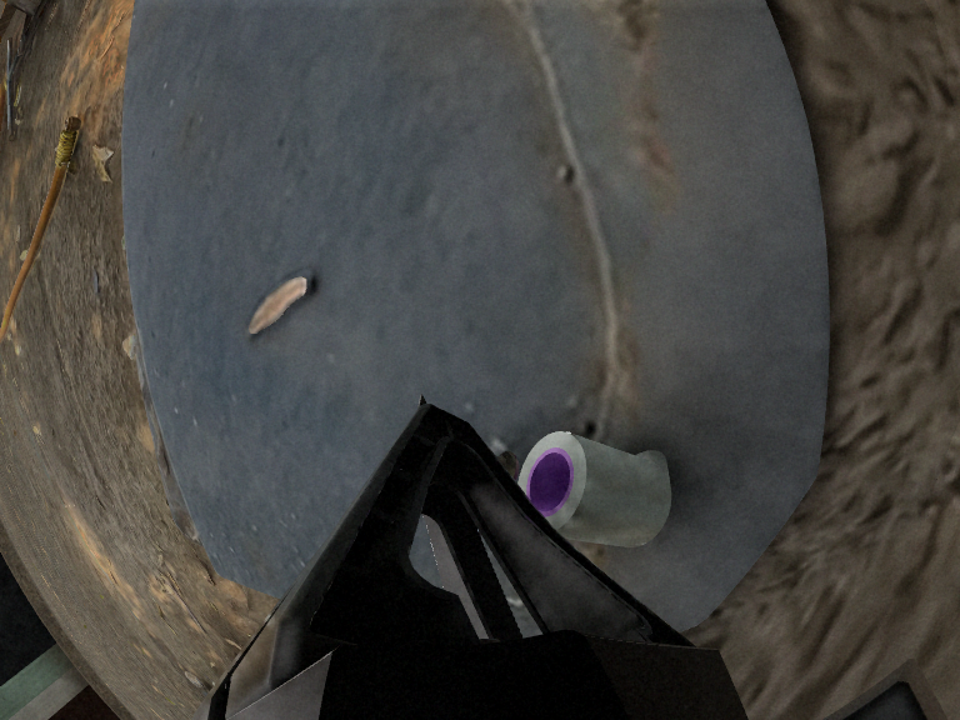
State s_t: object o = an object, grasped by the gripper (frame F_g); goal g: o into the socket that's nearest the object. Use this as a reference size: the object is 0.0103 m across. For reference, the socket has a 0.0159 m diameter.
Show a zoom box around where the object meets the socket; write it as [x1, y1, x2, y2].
[470, 420, 600, 550]
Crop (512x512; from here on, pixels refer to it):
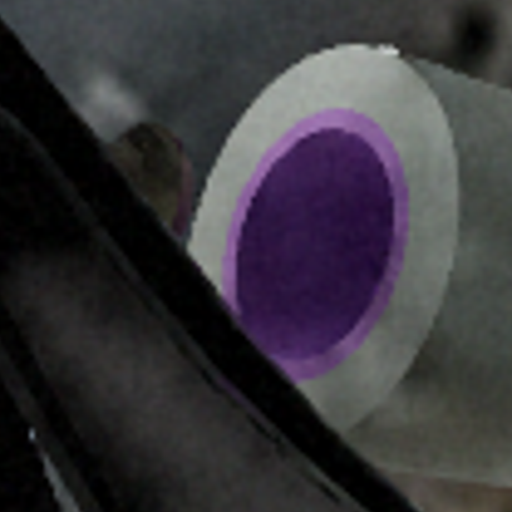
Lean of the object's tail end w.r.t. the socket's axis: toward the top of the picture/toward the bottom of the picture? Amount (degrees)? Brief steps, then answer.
Leading end at [158, 205]
10 mm back along its center line: [27, 171]
If it were straight, that would be at [27, 168]
The difference has a component of 2.2 px toward the bottom of the picture
At about 16.18 px/mm, that's 2.2 / 16.18 = 0.1 mm
Its tail end leans asin(0.1 / 10) = 1° that way, so its leading end points toward the top of the picture
Answer: 1 degree down
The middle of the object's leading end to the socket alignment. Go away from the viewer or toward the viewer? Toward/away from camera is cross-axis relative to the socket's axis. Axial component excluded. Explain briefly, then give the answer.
Leading end at [158, 205], socket at [310, 244]
Gap along the axis ≈ 10.2 mm
Pushed straight in, it lands at [280, 238]
Its miss has a component of 31.0 px away from the viewer
Scale that way ≈ 9.25 px/mm
Offset = 31.0 / 9.25 = 3.4 mm
Answer: toward
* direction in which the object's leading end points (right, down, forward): [0.84, 0.34, 0.43]
